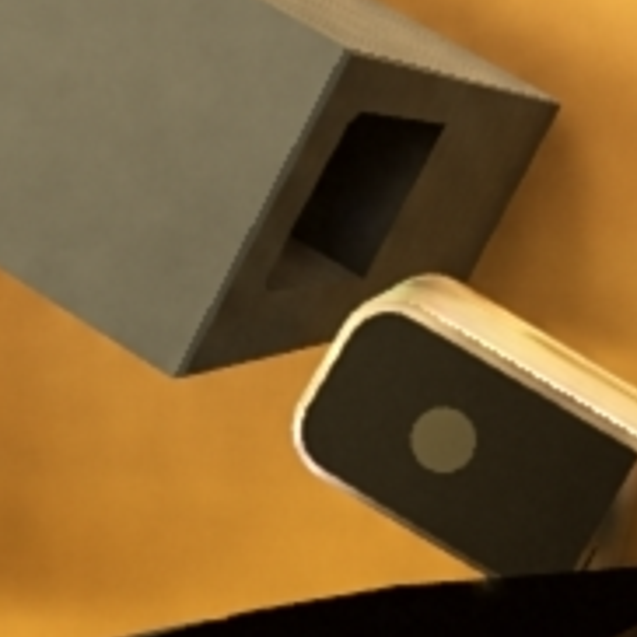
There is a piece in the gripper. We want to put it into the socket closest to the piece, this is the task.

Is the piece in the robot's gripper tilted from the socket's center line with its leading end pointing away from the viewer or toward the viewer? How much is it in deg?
toward, 10°
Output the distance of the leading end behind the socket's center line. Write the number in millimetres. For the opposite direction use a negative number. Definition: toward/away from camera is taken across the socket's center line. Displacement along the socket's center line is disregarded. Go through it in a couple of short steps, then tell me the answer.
Leading end at (346, 345), socket at (359, 202)
Gap along the axis ≈ 7.5 mm
Pushed straight in, it lands at (282, 305)
Its miss has a component of 10.9 px toward the viewer
Scale that way ≈ 3.33 px/mm
Offset = 10.9 / 3.33 = 3.3 mm
Answer: -3.3
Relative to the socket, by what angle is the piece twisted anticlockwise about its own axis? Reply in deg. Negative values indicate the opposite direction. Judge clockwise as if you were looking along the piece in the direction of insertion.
-3
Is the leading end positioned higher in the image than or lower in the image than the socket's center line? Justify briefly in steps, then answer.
Leading end at (346, 345), socket at (359, 202)
Gap along the axis ≈ 7.5 mm
Pushed straight in, it lands at (282, 305)
Its miss has a component of 128.6 px toward the bottom of the picture
Scale that way ≈ 10.51 px/mm
Offset = 128.6 / 10.51 = 12.2 mm
Answer: lower
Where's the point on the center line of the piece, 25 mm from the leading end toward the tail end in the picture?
(576, 482)
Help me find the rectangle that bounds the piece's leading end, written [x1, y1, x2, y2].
[274, 267, 407, 437]
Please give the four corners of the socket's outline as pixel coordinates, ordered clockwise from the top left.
(354, 110), (446, 124), (364, 279), (257, 294)
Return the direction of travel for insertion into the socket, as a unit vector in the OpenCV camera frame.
[-0.85, -0.48, 0.21]
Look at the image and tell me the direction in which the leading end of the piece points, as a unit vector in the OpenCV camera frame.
[-0.86, -0.51, 0.04]
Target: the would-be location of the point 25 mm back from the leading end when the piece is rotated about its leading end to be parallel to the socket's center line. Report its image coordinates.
(574, 484)
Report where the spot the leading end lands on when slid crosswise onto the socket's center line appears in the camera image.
(423, 239)
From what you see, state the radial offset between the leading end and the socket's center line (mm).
12.7 mm
